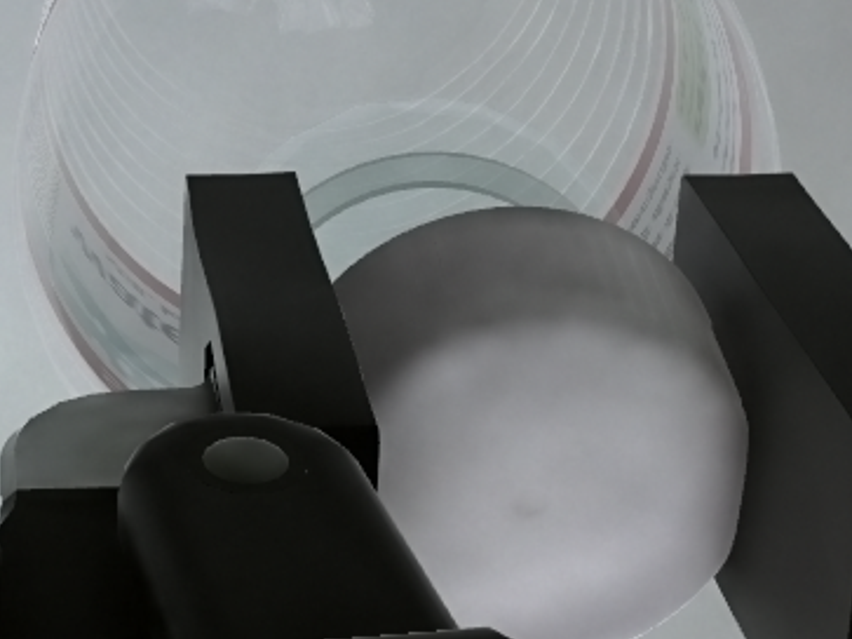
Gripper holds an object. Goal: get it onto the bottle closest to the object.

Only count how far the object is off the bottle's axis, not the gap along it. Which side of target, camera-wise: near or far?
Near.

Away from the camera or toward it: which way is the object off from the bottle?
toward

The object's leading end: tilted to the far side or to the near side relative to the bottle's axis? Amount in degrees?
Near side, 14°

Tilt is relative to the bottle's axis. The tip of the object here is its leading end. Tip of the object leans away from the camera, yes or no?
No

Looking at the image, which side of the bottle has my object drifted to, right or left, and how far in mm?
Right, 3.5 mm

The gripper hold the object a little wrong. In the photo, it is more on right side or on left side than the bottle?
Right side

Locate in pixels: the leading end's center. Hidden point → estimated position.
(498, 393)

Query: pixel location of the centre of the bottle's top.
(429, 354)

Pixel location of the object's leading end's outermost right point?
(715, 335)

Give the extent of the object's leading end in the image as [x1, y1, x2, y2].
[280, 206, 718, 566]

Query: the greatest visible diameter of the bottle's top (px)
417 px

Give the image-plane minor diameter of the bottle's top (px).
378 px

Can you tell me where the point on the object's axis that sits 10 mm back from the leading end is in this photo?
(528, 491)

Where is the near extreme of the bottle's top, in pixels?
(372, 164)

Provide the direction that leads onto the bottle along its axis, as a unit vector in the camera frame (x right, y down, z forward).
[0.06, -0.26, 0.96]

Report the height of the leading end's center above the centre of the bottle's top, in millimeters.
14.5 mm

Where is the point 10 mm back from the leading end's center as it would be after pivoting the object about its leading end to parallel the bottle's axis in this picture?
(519, 458)

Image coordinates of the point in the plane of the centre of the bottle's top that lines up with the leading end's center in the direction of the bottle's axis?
(471, 313)

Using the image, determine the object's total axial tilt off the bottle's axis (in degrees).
14°
